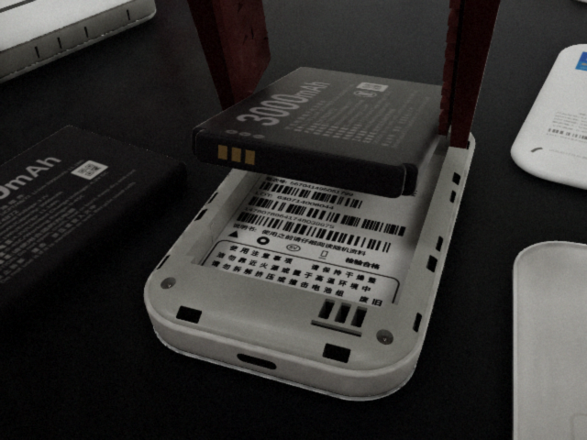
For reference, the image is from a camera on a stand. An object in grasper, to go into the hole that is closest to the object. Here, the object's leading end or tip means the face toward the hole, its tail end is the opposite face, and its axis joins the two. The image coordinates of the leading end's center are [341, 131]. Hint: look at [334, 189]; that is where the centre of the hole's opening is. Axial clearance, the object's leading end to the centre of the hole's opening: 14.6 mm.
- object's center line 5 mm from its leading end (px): [343, 112]
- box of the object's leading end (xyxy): [184, 87, 455, 203]
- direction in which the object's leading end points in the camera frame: [-0.07, 0.90, 0.42]
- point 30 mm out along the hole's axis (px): [337, 83]
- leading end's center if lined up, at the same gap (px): [335, 141]
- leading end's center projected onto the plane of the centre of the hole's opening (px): [339, 179]
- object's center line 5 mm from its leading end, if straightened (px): [341, 113]
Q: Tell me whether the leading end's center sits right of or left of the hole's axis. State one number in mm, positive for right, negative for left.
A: +1.2
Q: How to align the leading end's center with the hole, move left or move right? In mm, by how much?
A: left, 1.2 mm
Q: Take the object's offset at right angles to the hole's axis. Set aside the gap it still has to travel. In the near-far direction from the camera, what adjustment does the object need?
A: Move it nearer the camera.
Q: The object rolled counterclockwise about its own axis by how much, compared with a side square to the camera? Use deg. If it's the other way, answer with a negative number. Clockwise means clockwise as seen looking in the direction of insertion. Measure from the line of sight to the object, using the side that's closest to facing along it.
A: -14
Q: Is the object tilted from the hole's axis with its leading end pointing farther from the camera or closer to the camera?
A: closer
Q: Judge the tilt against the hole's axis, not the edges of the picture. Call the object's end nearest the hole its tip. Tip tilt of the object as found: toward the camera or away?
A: As found, the tip is tilted 13° toward the camera.
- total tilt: 13 deg
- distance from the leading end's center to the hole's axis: 4.8 mm
